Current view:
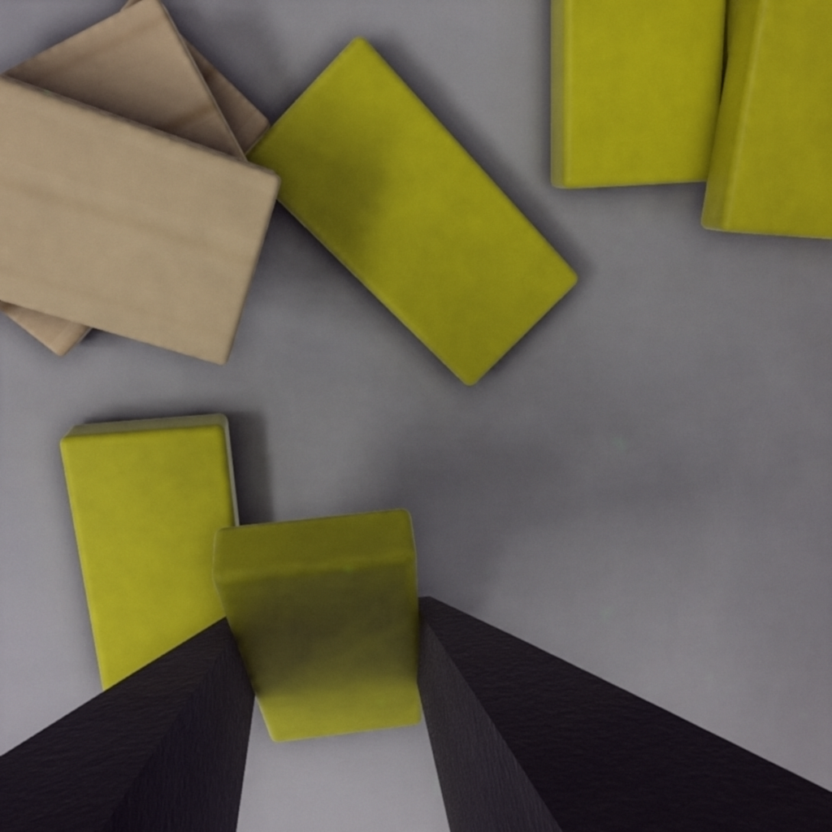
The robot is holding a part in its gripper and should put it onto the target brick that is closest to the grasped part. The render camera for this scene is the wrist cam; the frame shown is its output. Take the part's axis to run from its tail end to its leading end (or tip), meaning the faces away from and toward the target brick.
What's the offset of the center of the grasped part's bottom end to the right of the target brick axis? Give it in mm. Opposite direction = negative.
22.8
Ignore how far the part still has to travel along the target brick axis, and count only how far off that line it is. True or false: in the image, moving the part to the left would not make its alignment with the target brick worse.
True
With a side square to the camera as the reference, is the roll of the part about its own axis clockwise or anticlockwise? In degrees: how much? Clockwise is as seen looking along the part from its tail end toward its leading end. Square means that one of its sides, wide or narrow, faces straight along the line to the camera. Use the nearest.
4° anticlockwise
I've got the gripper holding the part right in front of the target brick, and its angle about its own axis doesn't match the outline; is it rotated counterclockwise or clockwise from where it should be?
It's rotated 4° counterclockwise from where it should be.
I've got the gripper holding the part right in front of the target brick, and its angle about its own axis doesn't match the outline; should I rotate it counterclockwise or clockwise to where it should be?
Rotate it 4° clockwise.
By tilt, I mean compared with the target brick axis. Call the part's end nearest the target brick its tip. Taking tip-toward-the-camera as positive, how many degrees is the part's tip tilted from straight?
29 degrees
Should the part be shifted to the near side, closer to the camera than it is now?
No
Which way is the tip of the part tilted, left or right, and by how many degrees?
Left, 4 degrees
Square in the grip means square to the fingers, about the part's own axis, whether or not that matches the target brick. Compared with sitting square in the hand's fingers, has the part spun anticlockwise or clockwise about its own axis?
Anticlockwise
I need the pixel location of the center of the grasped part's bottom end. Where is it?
(330, 614)
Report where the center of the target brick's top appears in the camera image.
(159, 576)
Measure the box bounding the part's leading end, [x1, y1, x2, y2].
[213, 503, 417, 697]
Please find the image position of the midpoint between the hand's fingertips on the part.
(333, 636)
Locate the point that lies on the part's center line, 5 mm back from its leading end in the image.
(332, 649)
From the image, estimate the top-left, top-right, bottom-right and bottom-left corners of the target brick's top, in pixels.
(56, 439), (226, 429), (250, 696), (97, 712)
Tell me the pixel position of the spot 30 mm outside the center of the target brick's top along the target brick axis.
(115, 711)
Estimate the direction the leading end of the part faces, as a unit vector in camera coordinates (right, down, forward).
[-0.12, -0.72, 0.69]
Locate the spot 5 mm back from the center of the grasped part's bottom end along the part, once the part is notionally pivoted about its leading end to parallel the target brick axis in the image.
(332, 635)
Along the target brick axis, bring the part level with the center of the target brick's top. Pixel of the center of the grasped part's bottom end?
(326, 564)
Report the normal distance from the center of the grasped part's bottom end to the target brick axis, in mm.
23.2
